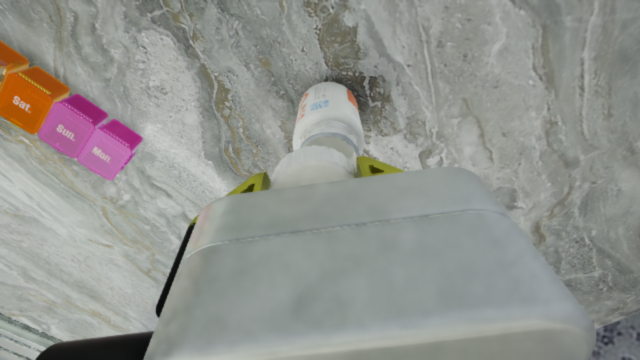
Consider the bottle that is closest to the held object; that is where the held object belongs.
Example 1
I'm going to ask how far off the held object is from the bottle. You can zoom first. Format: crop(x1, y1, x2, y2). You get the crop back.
crop(240, 70, 430, 260)
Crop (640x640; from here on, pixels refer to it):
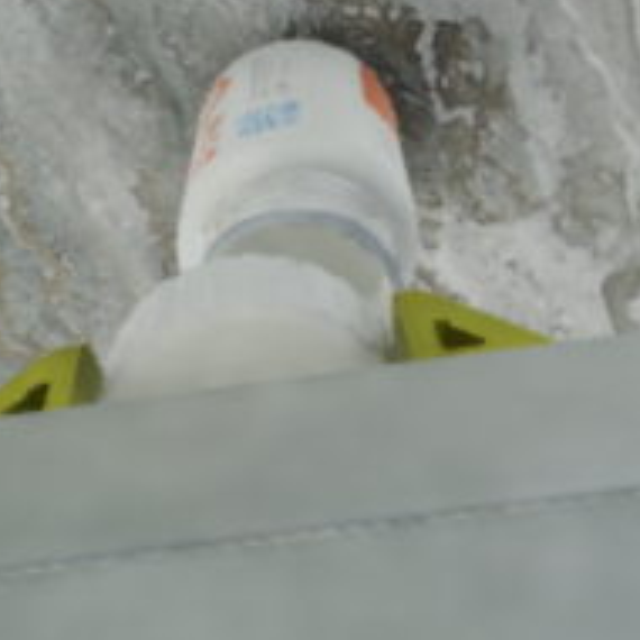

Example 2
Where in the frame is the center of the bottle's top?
[298, 308]

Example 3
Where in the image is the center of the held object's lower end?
[254, 394]

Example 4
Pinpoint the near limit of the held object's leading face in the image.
[254, 253]

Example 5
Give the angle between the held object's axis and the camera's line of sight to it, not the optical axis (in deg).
27°

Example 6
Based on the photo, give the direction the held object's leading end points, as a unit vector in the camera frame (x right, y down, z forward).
[-0.02, -0.43, 0.90]

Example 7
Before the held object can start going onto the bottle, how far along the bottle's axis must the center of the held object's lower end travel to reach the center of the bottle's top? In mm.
30.9 mm

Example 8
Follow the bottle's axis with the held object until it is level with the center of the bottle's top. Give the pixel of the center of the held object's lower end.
[259, 287]

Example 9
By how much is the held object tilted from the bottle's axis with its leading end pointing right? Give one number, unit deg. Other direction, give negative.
-2

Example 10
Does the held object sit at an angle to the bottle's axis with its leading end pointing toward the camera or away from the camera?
away

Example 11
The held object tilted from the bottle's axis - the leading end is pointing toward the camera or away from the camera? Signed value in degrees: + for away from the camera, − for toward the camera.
7

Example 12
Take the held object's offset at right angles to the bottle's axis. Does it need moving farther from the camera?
Yes.

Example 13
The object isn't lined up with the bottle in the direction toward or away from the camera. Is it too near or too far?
Too near
